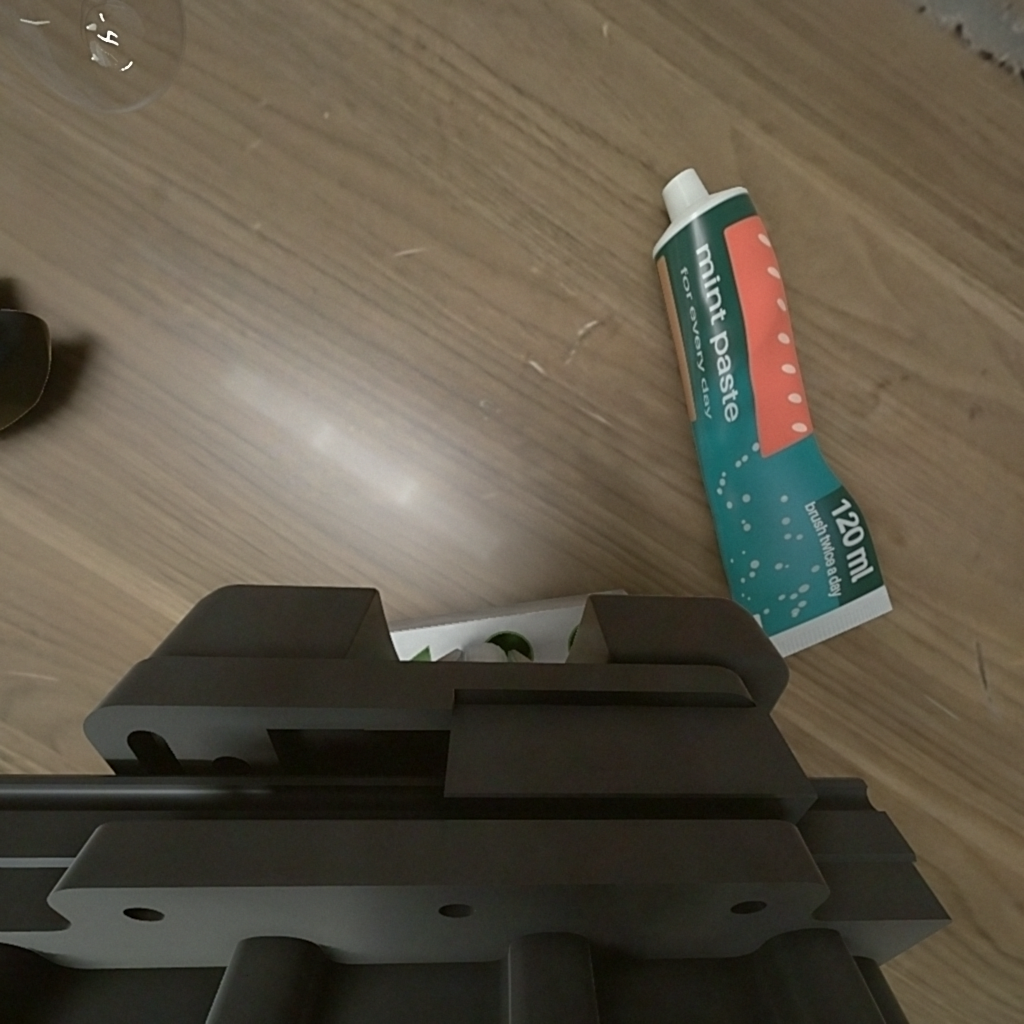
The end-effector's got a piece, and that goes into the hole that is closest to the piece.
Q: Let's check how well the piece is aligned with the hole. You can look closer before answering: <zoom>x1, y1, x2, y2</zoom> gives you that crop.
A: <zoom>430, 610, 570, 750</zoom>
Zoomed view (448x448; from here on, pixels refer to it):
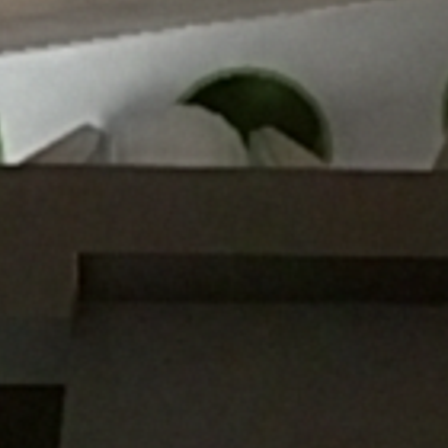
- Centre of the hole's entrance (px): (246, 150)
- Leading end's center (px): (175, 176)
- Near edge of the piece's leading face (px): (180, 104)
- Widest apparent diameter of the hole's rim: 159 px
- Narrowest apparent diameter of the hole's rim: 151 px
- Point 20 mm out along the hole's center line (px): (244, 234)
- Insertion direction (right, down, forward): [-0.01, -0.09, 1.00]
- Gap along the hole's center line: 1.9 mm
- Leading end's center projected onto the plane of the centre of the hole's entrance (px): (176, 168)
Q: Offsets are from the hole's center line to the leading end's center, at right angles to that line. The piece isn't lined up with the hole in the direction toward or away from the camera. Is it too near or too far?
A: Too far
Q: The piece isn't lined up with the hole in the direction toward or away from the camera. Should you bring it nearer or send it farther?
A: Nearer
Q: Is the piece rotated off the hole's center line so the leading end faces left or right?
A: Left
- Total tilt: 5 deg
